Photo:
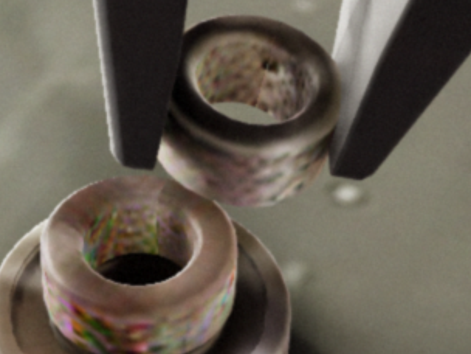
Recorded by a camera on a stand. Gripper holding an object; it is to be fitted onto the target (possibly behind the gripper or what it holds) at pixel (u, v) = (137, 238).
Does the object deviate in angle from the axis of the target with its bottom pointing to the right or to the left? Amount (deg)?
Left, 8°
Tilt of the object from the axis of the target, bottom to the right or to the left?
Left
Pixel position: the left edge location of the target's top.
(38, 236)
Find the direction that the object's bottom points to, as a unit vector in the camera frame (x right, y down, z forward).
[-0.05, 0.62, 0.78]
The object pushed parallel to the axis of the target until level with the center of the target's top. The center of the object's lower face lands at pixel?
(232, 239)
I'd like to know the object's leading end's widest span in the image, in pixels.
180 px
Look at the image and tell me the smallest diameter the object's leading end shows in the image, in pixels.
131 px
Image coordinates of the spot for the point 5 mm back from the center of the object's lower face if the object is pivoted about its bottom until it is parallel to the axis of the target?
(238, 101)
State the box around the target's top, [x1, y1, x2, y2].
[39, 169, 237, 312]
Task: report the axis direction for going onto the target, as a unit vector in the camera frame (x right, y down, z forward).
[0.08, 0.70, 0.71]
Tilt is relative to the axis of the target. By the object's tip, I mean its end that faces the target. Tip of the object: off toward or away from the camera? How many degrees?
Away, 5°
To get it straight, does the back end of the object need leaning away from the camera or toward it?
Away from the camera
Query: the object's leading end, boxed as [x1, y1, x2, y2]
[148, 77, 325, 213]
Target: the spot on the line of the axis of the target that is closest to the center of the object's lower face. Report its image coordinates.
(135, 141)
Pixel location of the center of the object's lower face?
(236, 143)
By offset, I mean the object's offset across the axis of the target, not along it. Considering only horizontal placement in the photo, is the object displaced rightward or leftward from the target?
It's displaced rightward.
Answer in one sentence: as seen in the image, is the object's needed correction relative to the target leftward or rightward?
Its needed correction is leftward.
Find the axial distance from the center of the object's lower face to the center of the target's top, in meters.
0.0127 m
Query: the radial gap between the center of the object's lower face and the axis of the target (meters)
0.0090 m
